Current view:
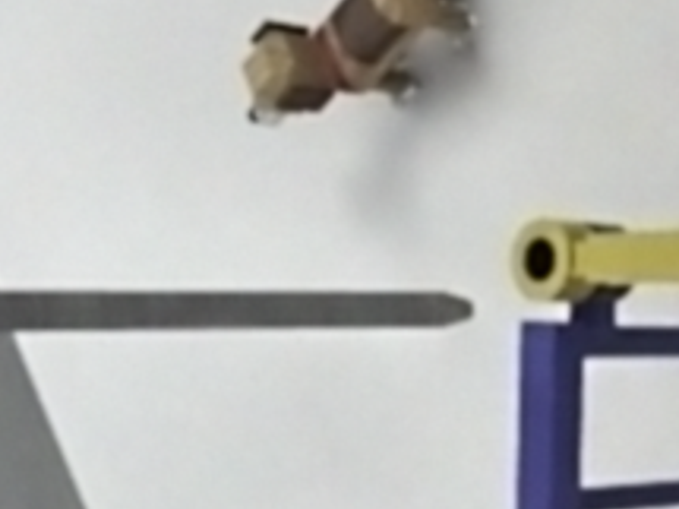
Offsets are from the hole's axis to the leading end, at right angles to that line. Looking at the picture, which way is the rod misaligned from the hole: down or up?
Down
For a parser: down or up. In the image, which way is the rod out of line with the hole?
down
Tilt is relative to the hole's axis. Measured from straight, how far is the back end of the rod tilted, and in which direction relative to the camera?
11°, away from the camera
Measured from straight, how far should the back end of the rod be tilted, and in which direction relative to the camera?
11°, toward the camera
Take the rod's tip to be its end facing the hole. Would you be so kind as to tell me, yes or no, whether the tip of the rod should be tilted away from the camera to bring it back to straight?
Yes
